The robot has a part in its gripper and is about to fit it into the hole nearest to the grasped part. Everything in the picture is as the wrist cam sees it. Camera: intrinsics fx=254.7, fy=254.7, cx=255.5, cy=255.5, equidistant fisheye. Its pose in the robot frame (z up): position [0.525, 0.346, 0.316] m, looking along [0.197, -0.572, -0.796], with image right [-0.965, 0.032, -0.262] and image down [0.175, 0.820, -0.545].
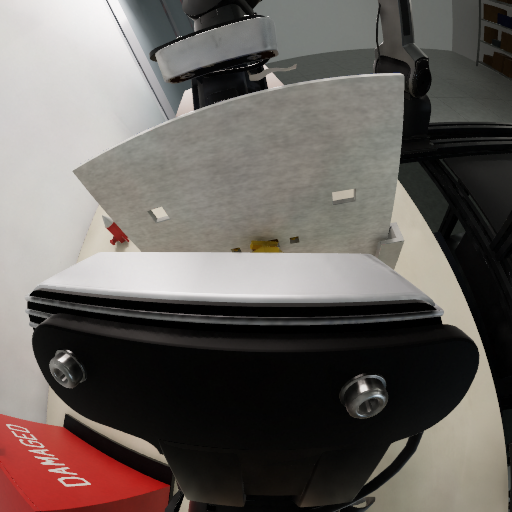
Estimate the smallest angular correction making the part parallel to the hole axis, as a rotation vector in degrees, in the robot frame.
[1, 0, -6]
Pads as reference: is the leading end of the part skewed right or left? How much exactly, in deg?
left, 9 degrees
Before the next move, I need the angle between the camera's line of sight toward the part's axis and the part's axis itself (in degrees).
50 degrees
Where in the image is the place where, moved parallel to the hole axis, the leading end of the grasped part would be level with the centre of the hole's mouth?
[263, 241]
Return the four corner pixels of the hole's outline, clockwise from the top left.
[249, 244], [277, 239], [279, 246], [252, 251]
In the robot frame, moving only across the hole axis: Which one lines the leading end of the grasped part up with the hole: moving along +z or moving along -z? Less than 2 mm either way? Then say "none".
-z
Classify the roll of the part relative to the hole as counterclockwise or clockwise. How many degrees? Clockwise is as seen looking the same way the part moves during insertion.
clockwise, 28 degrees
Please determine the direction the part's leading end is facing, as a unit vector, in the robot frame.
[0.10, -1.00, -0.02]
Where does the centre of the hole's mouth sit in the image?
[264, 245]
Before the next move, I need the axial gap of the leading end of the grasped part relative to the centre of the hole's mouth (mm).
2.1 mm
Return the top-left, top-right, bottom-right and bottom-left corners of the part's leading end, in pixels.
[251, 239], [277, 240], [275, 246], [249, 245]
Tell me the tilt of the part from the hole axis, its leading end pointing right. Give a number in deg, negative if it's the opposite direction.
-6
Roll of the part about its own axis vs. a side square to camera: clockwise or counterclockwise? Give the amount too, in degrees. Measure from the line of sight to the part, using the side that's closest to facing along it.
clockwise, 20 degrees
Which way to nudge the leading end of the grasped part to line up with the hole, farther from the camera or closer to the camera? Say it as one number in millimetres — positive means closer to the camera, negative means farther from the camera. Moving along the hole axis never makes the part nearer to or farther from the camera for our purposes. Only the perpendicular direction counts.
-5.6
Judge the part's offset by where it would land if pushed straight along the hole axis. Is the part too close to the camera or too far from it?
Too close
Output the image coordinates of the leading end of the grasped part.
[263, 243]
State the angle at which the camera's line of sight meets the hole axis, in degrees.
51 degrees
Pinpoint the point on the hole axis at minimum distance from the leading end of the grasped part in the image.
[264, 247]
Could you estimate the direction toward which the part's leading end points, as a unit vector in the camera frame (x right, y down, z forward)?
[-0.12, -0.79, 0.60]
